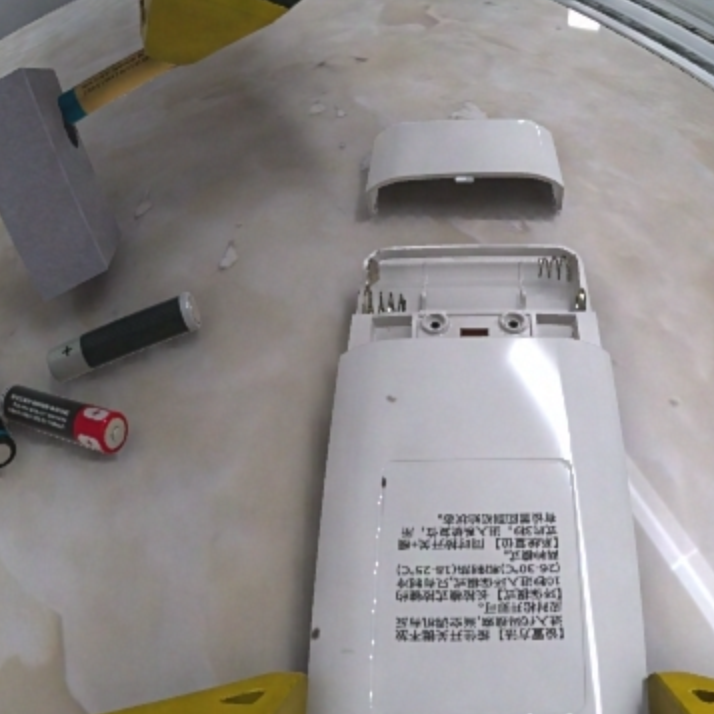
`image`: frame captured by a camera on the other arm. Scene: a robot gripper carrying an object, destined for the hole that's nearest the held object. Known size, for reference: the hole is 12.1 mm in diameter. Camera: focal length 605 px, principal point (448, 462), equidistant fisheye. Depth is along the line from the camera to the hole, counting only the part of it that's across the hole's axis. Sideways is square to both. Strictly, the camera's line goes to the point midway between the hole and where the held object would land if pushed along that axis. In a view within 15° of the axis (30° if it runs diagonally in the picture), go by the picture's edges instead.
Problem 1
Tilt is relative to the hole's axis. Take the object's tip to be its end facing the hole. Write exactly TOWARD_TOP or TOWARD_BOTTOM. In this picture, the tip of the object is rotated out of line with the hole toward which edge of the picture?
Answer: TOWARD_BOTTOM
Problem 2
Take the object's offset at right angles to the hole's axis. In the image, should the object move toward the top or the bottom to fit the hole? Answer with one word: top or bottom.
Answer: bottom
